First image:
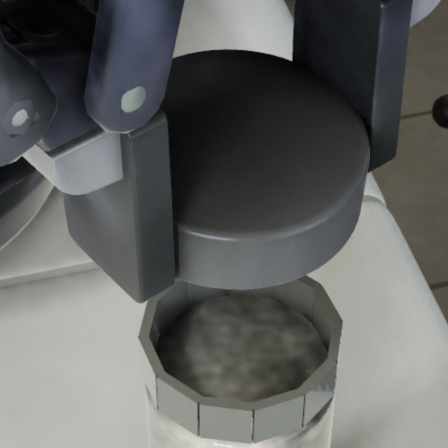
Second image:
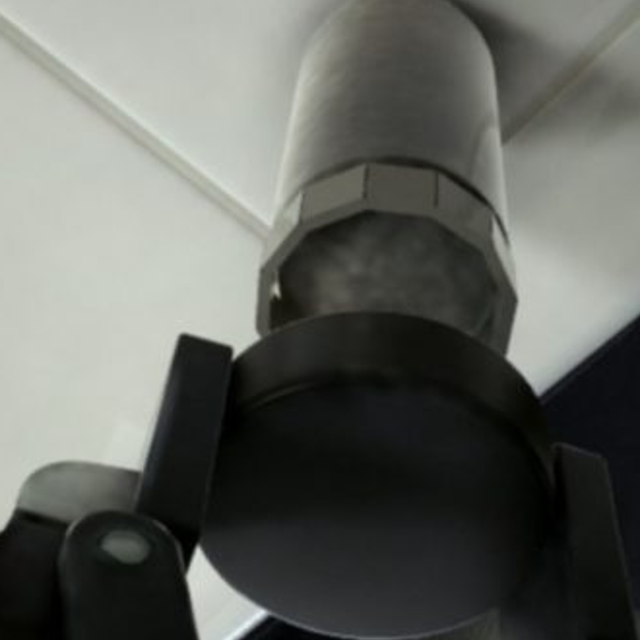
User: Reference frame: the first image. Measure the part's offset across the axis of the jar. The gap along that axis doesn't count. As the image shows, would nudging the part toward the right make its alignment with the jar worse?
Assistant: No
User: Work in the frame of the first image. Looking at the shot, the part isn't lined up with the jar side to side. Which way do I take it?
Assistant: Right
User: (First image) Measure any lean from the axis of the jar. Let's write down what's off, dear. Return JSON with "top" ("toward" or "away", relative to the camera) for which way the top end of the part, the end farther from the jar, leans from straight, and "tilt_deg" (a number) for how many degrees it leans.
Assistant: {"top": "toward", "tilt_deg": 3}
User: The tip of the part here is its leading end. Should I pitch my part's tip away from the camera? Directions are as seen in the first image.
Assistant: No.
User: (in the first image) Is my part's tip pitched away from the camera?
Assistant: Yes.
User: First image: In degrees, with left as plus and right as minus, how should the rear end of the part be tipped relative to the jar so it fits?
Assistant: +3°
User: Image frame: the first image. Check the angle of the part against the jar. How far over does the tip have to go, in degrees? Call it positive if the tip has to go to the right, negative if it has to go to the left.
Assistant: +3°
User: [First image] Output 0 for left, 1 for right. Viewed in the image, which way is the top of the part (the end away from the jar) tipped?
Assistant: 1
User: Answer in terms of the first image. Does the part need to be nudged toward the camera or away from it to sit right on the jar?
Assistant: Toward it
